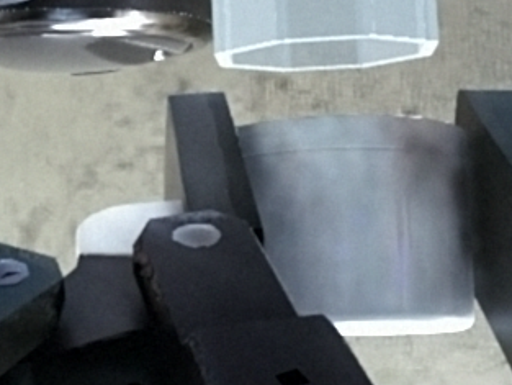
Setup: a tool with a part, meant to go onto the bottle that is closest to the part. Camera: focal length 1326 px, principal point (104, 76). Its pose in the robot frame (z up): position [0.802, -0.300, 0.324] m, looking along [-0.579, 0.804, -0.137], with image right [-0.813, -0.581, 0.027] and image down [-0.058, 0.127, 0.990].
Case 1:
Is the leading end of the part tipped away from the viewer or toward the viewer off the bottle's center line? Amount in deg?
6° away

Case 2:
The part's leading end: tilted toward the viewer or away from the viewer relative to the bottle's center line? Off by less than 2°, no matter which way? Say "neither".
Away

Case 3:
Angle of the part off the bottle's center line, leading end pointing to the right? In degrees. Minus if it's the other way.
0

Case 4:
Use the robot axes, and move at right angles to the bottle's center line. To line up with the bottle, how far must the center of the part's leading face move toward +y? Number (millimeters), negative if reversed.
-8.4

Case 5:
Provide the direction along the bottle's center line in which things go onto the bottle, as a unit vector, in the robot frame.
[0.00, 0.00, -1.00]

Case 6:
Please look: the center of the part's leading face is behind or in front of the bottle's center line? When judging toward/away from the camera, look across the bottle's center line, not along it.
Behind

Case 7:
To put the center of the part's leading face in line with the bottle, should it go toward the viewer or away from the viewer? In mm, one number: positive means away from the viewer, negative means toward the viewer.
-12.7

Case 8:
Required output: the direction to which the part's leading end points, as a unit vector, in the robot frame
[-0.07, 0.07, -0.99]

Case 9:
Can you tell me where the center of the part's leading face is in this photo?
(334, 138)

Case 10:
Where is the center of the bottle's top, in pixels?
(324, 55)

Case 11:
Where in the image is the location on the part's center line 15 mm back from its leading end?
(340, 258)

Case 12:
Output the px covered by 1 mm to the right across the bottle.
8.6

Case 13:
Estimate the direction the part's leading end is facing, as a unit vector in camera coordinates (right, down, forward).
[0.00, -0.97, 0.23]

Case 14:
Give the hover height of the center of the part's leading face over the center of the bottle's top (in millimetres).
8.8

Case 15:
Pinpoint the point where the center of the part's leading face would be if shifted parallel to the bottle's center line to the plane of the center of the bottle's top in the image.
(331, 69)
